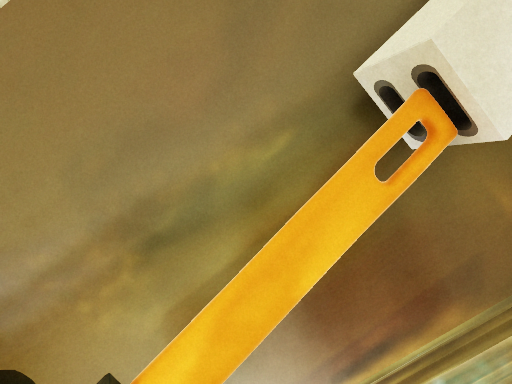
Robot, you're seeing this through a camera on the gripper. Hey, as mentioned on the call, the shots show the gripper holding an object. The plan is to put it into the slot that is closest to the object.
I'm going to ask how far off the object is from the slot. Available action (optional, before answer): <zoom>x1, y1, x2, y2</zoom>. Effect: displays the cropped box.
<zoom>232, 0, 512, 280</zoom>
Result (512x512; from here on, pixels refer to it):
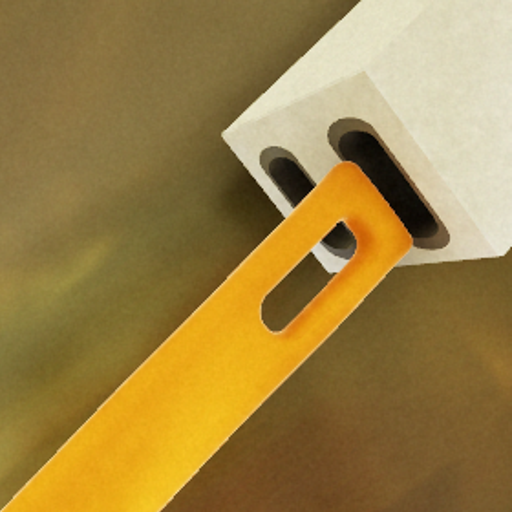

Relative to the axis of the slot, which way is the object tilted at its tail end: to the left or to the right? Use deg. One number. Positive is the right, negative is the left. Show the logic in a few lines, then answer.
Leading end at (380, 200)
50 mm back along its center line: (199, 391)
If it were straight, that would be at (195, 389)
The difference has a component of 4.7 px to the right
At about 5.87 px/mm, that's 4.7 / 5.87 = 0.8 mm
Its tail end leans asin(0.8 / 50) = 1° that way, so its leading end points to the left
Answer: 1

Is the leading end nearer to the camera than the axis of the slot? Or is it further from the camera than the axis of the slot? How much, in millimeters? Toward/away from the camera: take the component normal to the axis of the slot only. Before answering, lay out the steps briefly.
Leading end at (380, 200), slot at (387, 186)
Gap along the axis ≈ 1.1 mm
Pushed straight in, it lands at (383, 196)
Its miss has a component of 10.4 px further from the camera
Scale that way ≈ 3.23 px/mm
Offset = 10.4 / 3.23 = 3.2 mm
Answer: 3.2 mm further
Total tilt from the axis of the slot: 1°
